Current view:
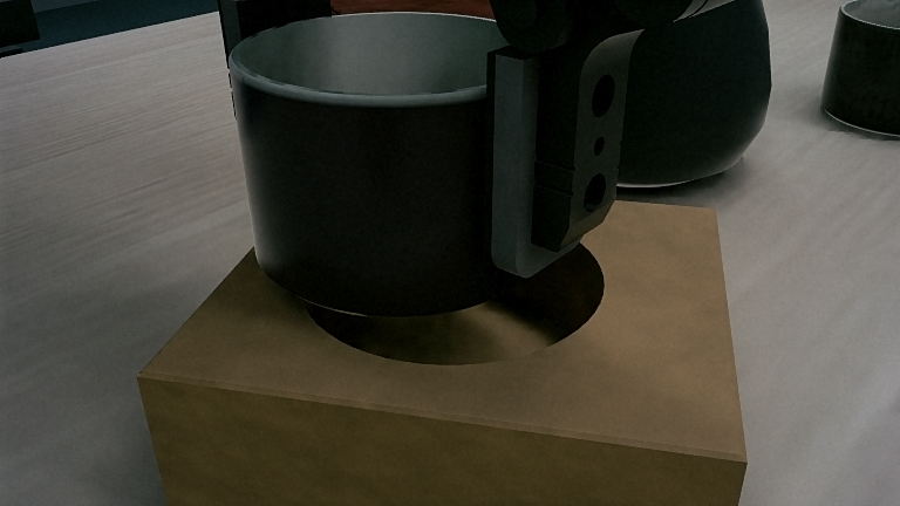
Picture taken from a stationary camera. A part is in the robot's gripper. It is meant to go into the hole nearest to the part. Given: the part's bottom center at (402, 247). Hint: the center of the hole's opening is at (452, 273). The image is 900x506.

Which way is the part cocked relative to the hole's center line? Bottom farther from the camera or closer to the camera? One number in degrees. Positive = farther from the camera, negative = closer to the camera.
-1
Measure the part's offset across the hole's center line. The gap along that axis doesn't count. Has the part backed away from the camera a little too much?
Yes
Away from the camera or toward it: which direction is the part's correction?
Toward the camera.
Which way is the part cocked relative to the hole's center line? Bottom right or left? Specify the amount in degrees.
1° left
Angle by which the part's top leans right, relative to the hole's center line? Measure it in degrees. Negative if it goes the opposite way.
1
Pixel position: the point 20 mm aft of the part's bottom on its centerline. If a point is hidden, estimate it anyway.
(400, 154)
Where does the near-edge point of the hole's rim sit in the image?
(459, 365)
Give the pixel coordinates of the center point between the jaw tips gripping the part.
(403, 194)
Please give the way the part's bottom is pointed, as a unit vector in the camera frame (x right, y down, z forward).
[-0.01, 0.88, 0.47]
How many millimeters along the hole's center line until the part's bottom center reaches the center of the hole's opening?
3 mm
